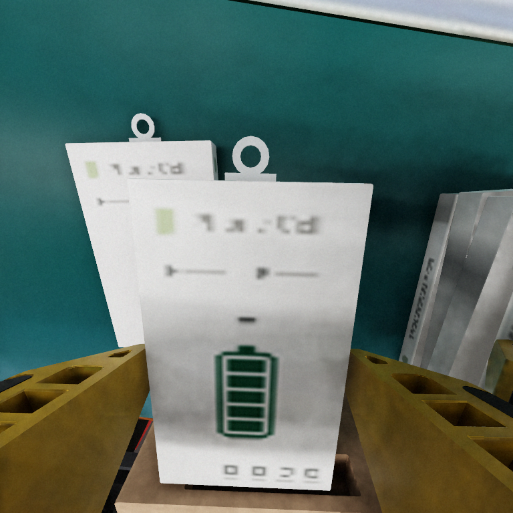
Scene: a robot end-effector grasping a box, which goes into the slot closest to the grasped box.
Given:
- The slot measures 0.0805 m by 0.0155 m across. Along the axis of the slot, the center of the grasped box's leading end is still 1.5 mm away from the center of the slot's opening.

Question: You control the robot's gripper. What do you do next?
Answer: Swing the box's back end 5° towards the camera, pivoting on its leading end. Move the box 12 mm right. Then guide it straight in.
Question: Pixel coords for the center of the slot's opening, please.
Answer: [271, 470]
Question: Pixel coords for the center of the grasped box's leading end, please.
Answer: [245, 470]
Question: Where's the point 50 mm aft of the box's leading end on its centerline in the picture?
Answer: [247, 383]
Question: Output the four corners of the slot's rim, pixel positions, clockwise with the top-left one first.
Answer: [194, 449], [348, 454], [361, 496], [183, 489]
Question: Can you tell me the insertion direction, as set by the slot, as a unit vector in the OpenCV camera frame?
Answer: [0.00, 0.95, 0.30]
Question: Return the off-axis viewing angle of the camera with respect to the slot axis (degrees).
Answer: 26°
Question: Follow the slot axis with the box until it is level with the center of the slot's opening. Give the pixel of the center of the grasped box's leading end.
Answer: [245, 472]
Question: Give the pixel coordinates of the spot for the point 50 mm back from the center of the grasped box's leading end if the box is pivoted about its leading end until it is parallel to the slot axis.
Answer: [243, 392]
